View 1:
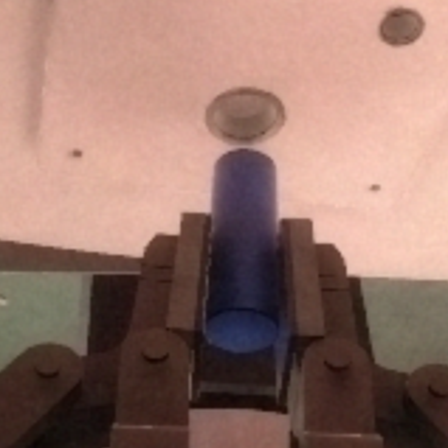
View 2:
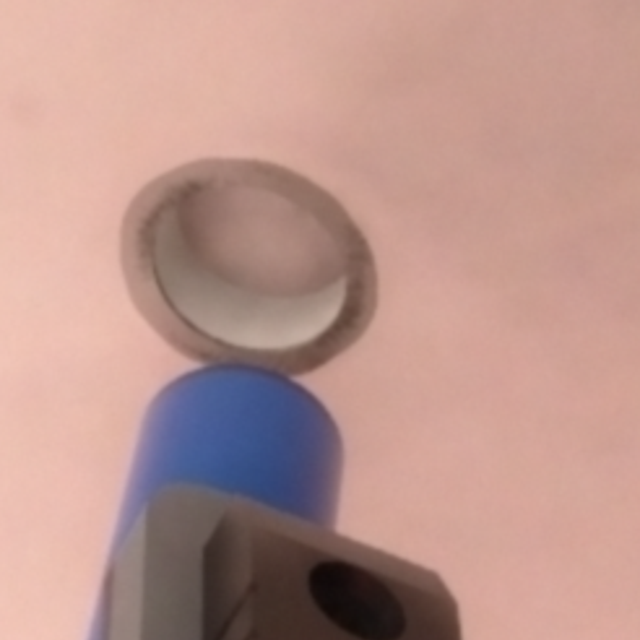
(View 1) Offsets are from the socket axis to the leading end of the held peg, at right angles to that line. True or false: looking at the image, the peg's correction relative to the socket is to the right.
True
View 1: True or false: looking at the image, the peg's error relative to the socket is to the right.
False
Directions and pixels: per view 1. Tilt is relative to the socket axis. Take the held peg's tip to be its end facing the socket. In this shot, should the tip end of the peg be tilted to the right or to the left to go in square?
It should be tilted to the left.
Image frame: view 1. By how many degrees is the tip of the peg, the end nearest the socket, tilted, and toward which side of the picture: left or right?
4° to the right
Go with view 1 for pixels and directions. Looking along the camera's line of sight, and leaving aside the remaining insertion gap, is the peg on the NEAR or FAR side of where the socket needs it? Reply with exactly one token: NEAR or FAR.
NEAR
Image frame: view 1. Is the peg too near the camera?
Yes
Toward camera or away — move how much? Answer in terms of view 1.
4.4 mm away from the camera.
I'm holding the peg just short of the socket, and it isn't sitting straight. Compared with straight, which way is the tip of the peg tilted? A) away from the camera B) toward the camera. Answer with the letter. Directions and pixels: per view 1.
A
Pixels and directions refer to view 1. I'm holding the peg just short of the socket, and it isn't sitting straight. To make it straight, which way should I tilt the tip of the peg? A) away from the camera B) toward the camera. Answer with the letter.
B
